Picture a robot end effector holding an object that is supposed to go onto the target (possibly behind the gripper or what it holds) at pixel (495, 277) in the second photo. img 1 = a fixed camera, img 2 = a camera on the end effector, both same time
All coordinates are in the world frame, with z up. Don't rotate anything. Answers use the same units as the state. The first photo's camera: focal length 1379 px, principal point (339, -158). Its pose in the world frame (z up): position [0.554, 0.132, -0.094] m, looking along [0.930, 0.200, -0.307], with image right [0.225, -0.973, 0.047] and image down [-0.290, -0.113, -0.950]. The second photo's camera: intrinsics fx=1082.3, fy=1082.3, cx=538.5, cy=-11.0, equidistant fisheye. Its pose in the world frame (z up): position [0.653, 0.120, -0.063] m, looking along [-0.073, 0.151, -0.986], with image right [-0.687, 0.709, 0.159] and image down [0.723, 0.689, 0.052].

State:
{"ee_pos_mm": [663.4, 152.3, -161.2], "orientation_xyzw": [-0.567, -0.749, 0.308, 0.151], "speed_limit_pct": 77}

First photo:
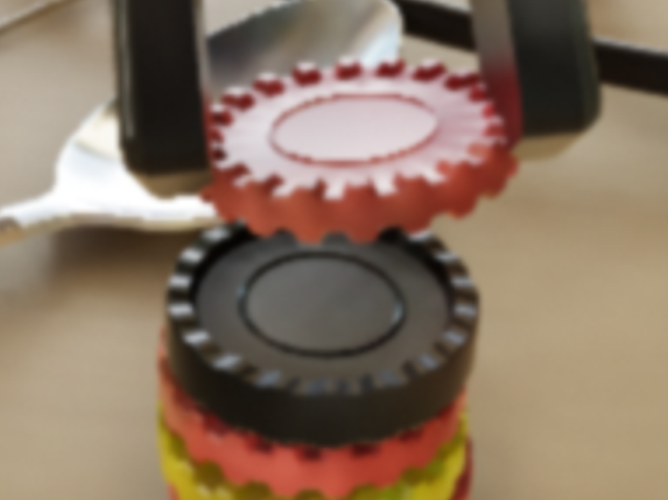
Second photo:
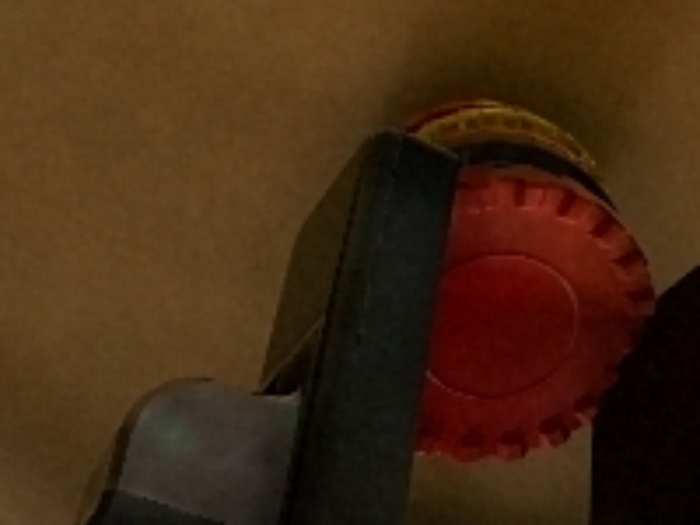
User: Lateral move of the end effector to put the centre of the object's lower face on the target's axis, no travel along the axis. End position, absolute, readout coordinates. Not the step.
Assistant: [662.8, 155.0, -161.2]
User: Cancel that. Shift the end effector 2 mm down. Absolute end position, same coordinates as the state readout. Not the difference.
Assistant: [663.4, 152.3, -163.2]
